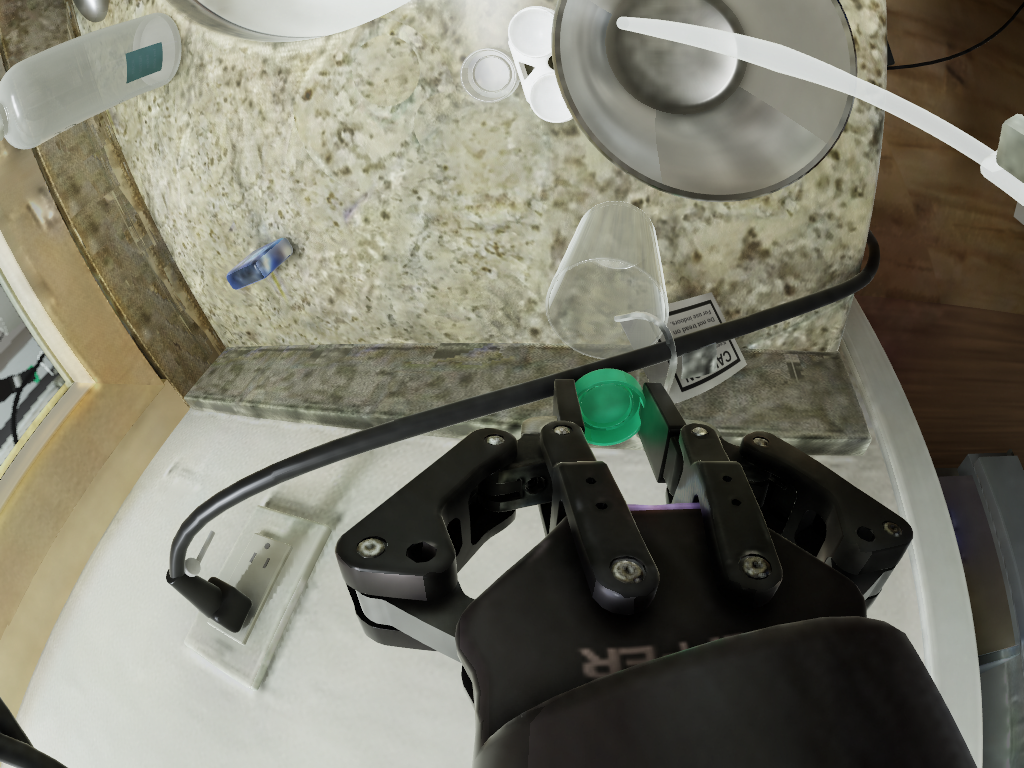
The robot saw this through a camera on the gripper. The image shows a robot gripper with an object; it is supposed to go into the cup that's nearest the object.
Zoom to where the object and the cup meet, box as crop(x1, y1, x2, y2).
crop(450, 240, 700, 490)
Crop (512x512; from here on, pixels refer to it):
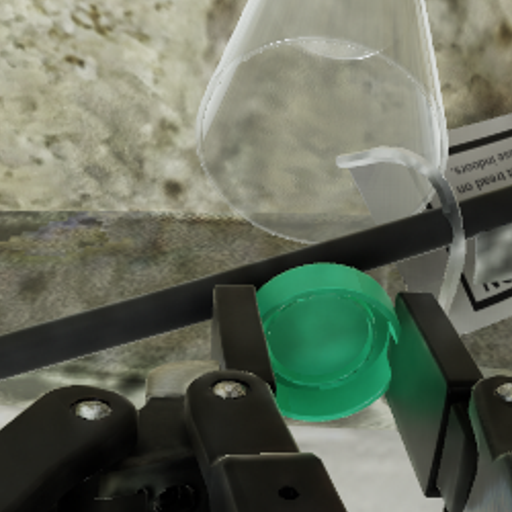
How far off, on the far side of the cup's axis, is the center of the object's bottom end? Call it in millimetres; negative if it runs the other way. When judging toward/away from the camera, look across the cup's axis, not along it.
+16.3
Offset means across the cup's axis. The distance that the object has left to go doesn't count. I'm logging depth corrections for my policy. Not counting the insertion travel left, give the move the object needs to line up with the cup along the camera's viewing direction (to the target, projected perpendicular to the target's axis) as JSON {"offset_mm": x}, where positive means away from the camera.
{"offset_mm": -16.3}
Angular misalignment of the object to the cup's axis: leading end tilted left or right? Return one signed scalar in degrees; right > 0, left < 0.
-12
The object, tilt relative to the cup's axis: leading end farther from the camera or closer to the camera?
farther
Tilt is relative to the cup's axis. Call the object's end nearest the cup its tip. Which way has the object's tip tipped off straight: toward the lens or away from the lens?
Away from the lens, by 13°.
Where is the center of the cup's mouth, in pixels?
[320, 149]
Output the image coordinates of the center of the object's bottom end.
[317, 329]
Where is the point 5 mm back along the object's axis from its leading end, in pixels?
[320, 344]
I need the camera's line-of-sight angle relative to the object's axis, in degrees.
36 degrees
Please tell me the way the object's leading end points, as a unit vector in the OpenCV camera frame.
[0.05, -0.54, 0.84]
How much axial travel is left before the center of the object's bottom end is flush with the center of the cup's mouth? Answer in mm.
35.2 mm
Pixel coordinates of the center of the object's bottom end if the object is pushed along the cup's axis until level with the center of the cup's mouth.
[333, 213]
